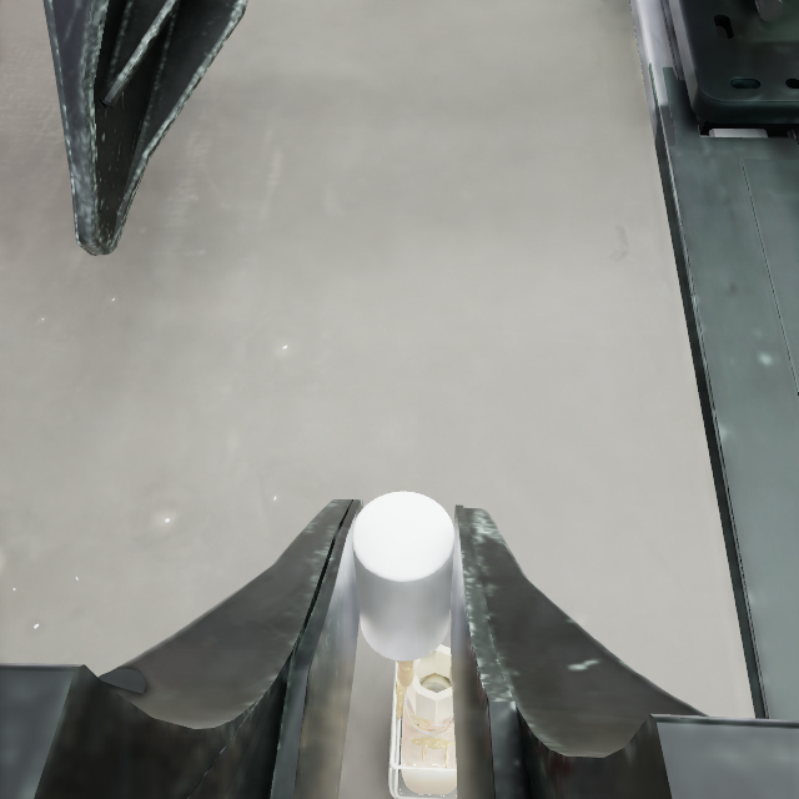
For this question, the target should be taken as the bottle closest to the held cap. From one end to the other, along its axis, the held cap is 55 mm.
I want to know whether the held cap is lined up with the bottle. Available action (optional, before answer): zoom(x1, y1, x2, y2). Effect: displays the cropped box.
zoom(340, 610, 510, 780)
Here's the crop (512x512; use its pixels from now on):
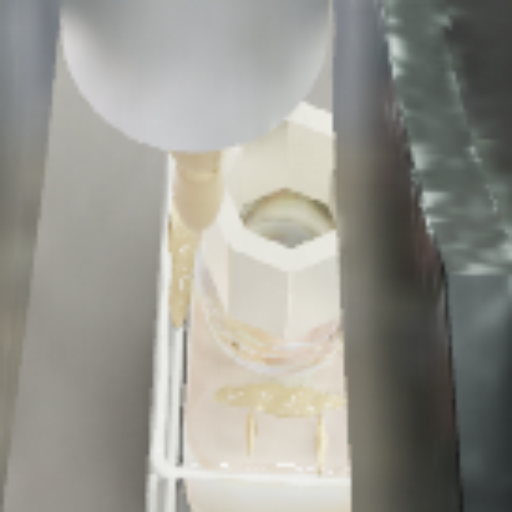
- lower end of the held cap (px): (199, 212)
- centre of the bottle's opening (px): (289, 183)
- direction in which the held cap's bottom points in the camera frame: [0.01, 0.63, 0.78]
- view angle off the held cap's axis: 22°
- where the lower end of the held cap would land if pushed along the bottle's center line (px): (199, 218)
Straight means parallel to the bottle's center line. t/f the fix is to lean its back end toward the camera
true
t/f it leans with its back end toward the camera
false
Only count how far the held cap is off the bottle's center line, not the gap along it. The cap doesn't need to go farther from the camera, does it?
Yes, it does.
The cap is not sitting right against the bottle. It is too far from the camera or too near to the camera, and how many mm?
Too near to the camera, by 2.4 mm.
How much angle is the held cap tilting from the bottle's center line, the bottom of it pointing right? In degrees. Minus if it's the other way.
0
